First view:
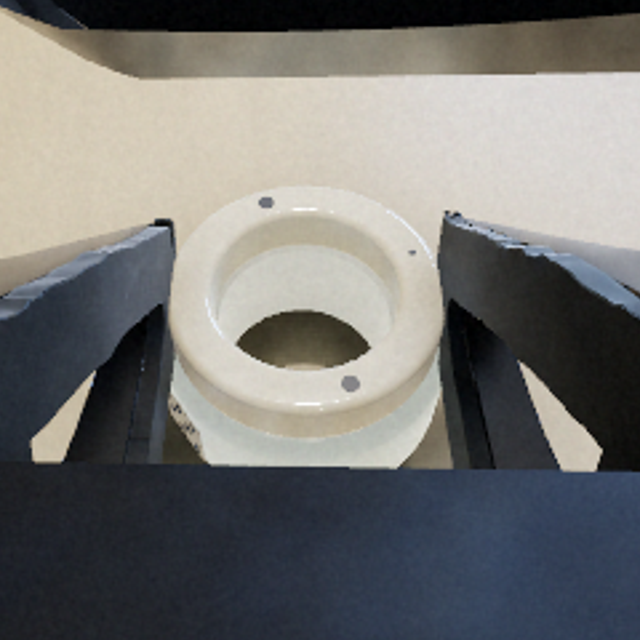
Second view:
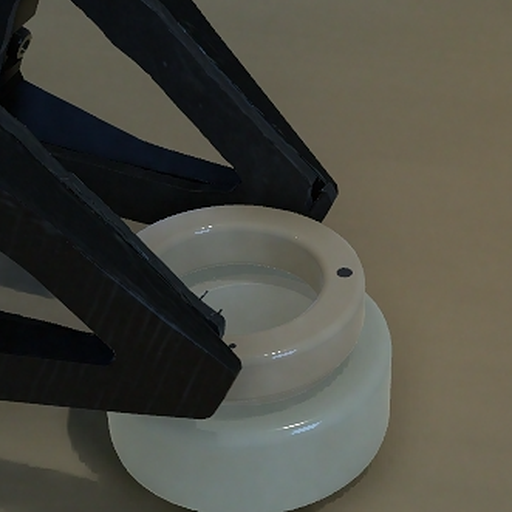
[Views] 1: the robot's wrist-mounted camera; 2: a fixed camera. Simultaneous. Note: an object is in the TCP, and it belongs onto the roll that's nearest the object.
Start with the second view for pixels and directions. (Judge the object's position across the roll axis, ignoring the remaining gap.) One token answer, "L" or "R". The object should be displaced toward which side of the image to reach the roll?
R

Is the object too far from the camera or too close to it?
Too far from the camera, by 1 mm.

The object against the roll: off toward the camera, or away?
away

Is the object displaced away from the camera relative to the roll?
Yes
